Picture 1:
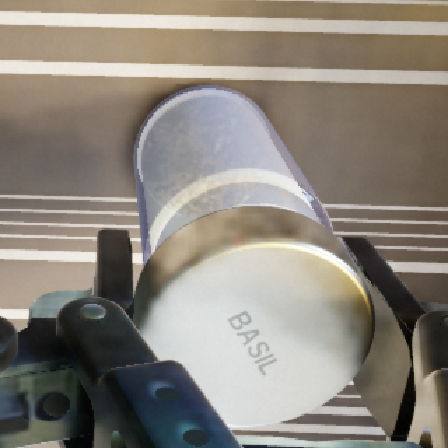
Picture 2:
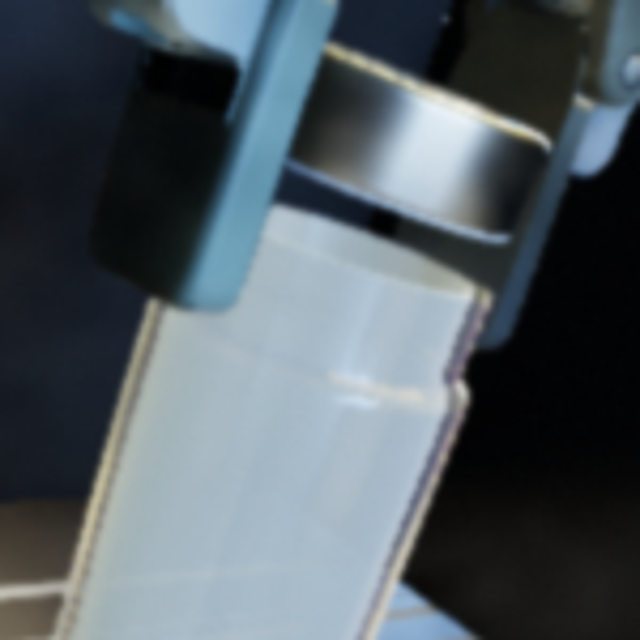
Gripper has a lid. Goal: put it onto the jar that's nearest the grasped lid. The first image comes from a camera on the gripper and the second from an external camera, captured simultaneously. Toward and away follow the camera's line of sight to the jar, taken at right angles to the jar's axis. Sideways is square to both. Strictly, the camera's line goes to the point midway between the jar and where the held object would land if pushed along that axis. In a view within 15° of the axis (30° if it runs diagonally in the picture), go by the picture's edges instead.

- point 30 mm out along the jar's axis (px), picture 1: (263, 334)
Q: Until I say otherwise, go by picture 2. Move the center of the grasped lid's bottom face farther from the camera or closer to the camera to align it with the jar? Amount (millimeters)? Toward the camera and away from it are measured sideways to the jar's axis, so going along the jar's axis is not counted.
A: 0.7 mm farther
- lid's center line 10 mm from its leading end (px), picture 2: (378, 97)
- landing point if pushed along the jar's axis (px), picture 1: (228, 254)
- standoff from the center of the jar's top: 21.3 mm
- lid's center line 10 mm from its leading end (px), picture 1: (251, 331)
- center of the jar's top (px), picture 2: (317, 329)
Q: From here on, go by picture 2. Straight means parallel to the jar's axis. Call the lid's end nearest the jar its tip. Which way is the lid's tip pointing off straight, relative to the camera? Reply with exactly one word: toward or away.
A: away
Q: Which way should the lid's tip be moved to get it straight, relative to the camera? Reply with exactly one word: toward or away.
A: toward
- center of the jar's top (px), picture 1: (239, 262)
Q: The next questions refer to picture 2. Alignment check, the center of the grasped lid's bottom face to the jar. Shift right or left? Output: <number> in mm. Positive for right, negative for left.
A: 3.4
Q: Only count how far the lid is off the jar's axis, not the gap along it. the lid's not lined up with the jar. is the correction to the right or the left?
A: to the right
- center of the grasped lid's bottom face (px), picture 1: (242, 302)
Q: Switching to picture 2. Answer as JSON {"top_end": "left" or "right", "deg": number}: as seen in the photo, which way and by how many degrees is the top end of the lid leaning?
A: {"top_end": "right", "deg": 3.3}
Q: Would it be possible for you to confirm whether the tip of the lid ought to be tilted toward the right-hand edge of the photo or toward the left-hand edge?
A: It ought to be tilted toward the right-hand edge.
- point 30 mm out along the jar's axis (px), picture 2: (395, 113)
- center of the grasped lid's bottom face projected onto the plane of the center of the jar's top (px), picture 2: (292, 321)
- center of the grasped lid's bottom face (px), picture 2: (347, 168)
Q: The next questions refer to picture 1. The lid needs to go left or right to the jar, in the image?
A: Right
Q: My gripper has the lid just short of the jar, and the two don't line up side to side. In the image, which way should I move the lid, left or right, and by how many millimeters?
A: Right, 1.9 mm
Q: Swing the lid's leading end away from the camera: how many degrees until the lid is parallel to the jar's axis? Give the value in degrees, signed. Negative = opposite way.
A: 3.8
